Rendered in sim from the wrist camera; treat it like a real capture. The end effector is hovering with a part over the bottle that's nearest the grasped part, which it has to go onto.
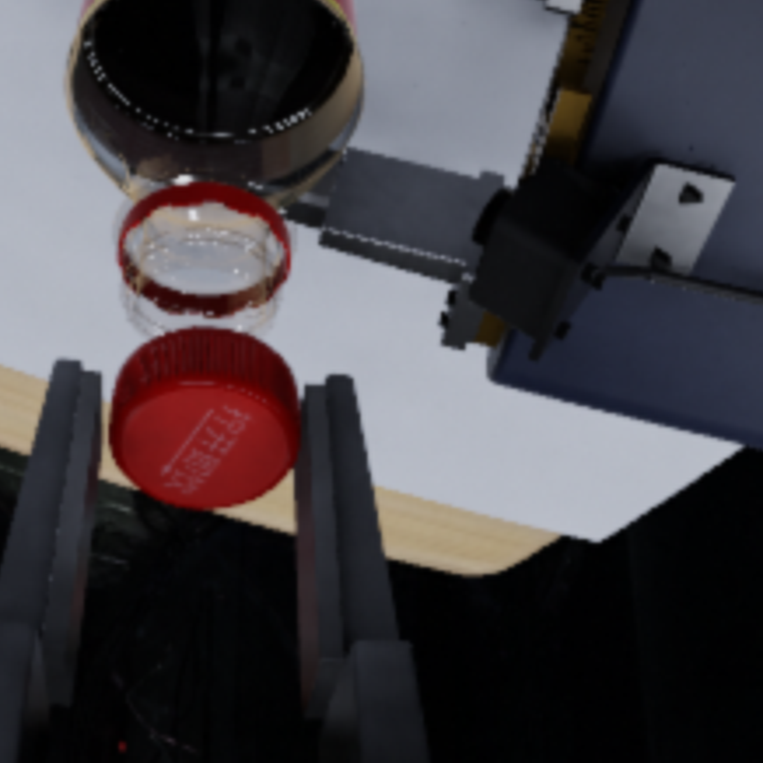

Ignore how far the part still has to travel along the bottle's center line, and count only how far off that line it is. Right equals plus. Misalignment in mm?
1.7 mm
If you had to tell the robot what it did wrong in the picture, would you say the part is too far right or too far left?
I'd say it's too far right.
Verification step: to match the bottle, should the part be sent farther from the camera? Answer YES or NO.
NO
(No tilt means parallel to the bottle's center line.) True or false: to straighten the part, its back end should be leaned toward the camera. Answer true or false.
false
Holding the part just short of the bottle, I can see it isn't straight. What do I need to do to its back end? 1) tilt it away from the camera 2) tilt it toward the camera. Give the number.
1
